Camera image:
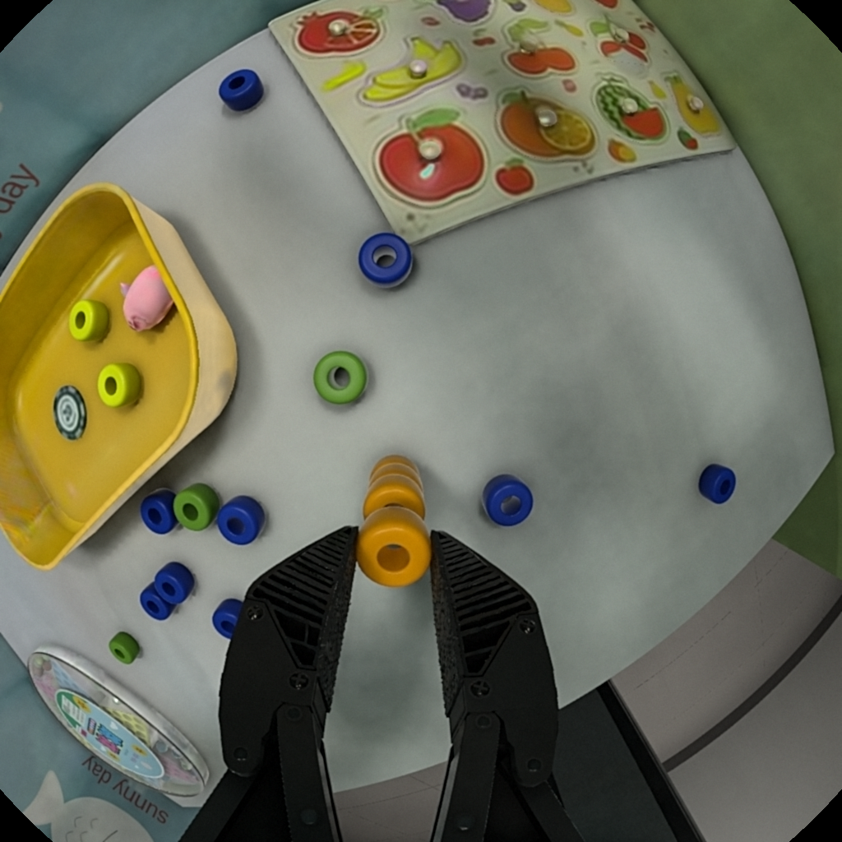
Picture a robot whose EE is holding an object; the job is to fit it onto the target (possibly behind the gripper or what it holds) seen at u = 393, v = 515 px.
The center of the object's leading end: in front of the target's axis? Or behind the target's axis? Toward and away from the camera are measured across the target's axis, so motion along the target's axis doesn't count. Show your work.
Leading end at (394, 535), target at (393, 515)
Gap along the axis ≈ 14.1 mm
Pushed straight on, it lands at (395, 521)
Its miss has a component of 5.2 px away from the viewer
Scale that way ≈ 2.08 px/mm
Offset = 5.2 / 2.08 = 2.5 mm
Answer: behind
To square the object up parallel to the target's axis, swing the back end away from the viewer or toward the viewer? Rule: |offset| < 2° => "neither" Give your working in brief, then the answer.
Leading end at (394, 535)
10 mm back along its center line: (393, 547)
If it were straight, that would be at (393, 547)
The difference has a component of 0.2 px toward the viewer
At about 2.29 px/mm, that's 0.2 / 2.29 = 0.1 mm
Its back end leans asin(0.1 / 10) = 1° that way, so its leading end points away from the viewer
Answer: neither
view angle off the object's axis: 26°
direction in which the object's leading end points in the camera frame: [-0.05, -0.16, 0.99]
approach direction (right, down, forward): [-0.04, -0.17, 0.98]
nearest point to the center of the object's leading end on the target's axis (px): (392, 529)
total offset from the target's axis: 2.6 mm
